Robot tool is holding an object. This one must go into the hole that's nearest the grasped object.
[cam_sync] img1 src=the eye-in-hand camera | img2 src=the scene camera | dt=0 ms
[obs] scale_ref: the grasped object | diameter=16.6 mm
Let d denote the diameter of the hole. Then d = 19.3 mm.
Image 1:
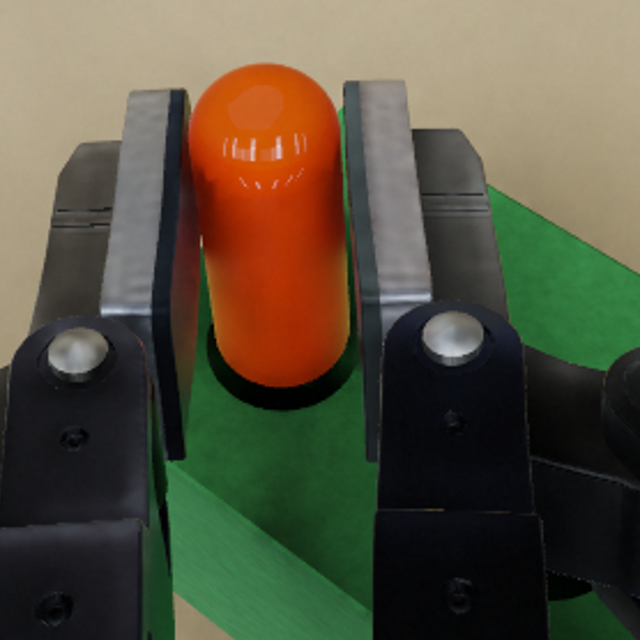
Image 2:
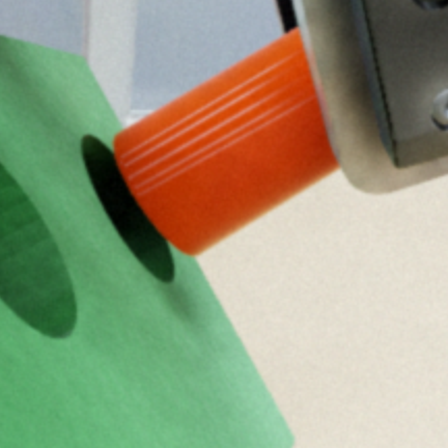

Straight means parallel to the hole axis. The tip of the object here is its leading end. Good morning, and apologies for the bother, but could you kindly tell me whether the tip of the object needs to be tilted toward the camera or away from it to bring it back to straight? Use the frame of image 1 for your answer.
Toward
